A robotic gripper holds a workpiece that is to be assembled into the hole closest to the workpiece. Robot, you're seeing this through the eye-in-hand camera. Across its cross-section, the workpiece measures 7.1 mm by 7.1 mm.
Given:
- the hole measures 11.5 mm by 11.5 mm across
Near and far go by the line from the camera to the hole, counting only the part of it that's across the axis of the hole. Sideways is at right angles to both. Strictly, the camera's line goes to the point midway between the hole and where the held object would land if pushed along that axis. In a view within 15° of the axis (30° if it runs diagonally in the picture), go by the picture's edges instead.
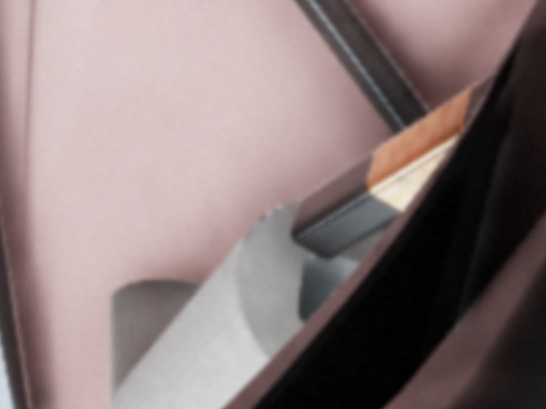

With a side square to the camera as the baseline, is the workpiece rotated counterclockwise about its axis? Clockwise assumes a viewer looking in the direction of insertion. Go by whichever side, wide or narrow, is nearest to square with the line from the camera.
Yes

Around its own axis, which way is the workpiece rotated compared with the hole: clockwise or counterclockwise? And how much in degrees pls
Clockwise, 6 degrees

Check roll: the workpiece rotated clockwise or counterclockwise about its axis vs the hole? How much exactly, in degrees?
Clockwise, 6 degrees

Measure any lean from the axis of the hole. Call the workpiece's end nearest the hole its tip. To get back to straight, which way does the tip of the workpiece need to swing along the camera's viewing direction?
Toward the camera

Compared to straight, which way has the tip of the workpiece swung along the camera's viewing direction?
Away from the camera

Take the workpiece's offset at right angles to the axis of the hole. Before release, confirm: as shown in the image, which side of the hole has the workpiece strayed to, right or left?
Left

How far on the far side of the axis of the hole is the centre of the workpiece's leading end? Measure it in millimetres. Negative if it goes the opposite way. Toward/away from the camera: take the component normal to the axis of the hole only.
+4.3

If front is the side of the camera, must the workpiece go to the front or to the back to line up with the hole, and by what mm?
To the front, 4.3 mm.

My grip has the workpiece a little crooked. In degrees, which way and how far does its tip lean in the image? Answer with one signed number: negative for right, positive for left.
10°

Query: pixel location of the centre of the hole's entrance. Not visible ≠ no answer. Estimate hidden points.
[342, 297]

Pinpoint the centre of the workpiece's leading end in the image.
[315, 229]

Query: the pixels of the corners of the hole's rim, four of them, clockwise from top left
[305, 245], [386, 272], [379, 351], [295, 325]

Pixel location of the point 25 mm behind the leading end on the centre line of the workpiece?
[427, 159]

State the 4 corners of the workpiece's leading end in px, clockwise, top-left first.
[299, 194], [344, 219], [330, 265], [285, 240]

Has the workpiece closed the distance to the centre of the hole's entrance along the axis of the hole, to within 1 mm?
Yes

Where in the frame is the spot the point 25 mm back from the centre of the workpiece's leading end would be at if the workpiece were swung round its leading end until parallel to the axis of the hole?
[405, 129]

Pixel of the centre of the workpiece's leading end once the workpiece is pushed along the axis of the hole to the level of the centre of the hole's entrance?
[312, 232]
